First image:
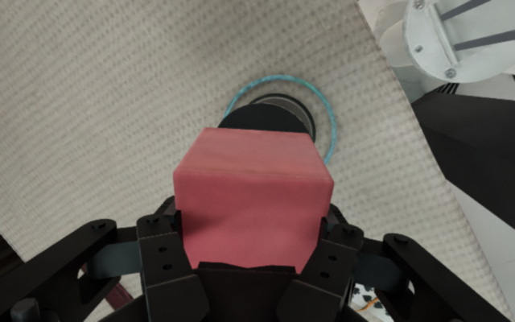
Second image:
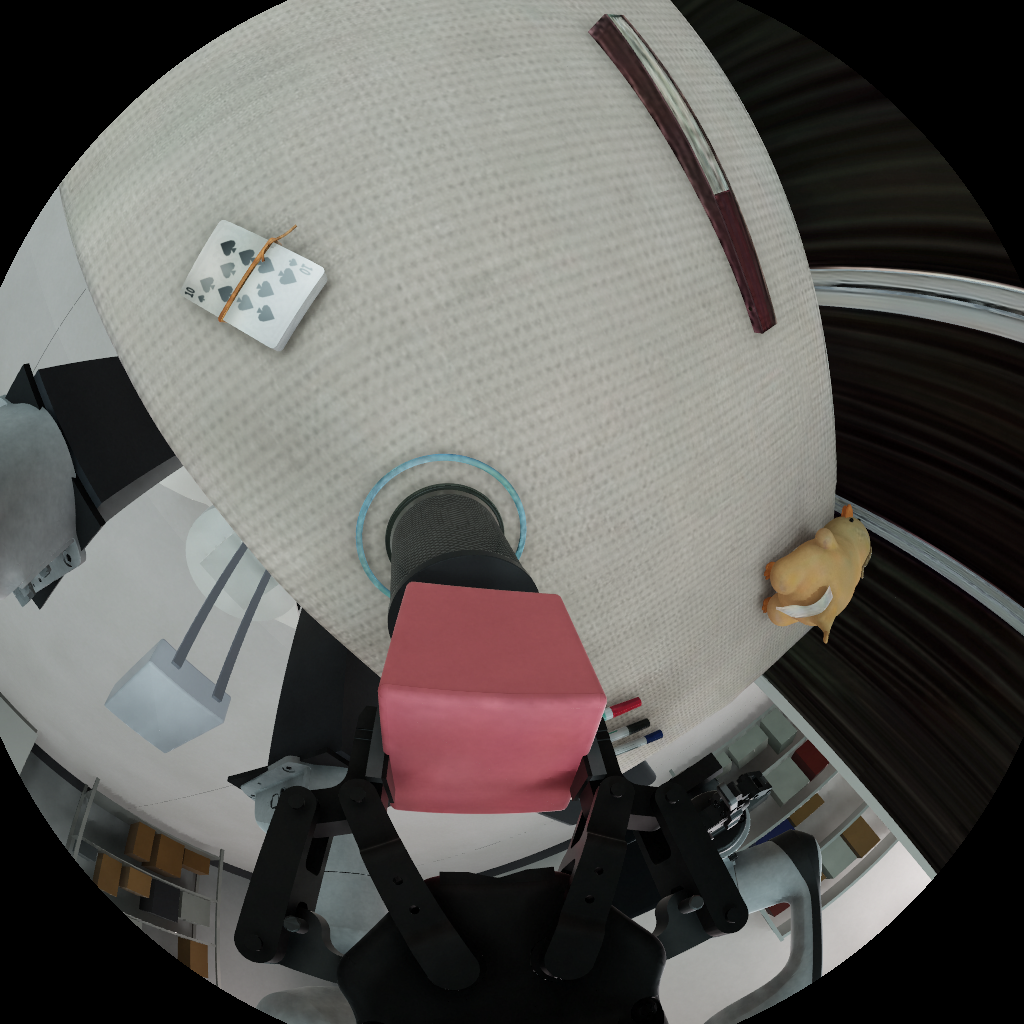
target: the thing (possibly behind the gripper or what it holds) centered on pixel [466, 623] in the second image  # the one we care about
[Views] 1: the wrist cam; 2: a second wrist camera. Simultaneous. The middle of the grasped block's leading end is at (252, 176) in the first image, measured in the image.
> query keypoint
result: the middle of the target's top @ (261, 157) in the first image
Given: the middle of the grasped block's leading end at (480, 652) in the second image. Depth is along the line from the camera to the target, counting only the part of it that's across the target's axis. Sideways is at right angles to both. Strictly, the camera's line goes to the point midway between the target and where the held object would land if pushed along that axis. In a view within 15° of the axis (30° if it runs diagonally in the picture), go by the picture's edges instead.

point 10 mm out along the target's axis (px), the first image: (258, 160)
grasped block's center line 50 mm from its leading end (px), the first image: (249, 218)
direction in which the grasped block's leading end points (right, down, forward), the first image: [0.01, -0.39, 0.92]
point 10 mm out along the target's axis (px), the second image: (470, 635)
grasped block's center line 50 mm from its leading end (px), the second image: (486, 733)
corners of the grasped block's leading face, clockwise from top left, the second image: (407, 579), (566, 592), (538, 705), (406, 697)
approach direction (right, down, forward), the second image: [-0.27, -0.40, 0.88]
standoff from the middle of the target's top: 29.1 mm
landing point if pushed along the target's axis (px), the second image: (469, 614)
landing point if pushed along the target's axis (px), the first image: (259, 164)
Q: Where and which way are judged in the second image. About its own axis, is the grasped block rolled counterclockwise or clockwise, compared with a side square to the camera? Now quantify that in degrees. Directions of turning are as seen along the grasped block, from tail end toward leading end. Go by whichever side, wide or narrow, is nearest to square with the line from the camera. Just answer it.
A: clockwise, 9°
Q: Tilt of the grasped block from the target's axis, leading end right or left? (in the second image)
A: right
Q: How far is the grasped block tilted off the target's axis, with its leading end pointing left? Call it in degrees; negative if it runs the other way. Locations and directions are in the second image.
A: -8
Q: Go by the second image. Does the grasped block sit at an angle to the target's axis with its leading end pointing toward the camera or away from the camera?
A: away
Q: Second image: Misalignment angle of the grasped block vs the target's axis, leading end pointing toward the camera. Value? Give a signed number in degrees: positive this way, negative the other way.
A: -8
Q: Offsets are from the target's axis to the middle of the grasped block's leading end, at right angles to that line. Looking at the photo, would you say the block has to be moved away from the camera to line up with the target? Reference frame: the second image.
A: Yes
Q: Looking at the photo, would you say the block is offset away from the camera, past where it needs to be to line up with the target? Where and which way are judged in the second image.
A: No
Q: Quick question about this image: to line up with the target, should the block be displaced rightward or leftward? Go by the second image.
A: It should be displaced leftward.
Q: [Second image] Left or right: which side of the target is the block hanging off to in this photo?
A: right
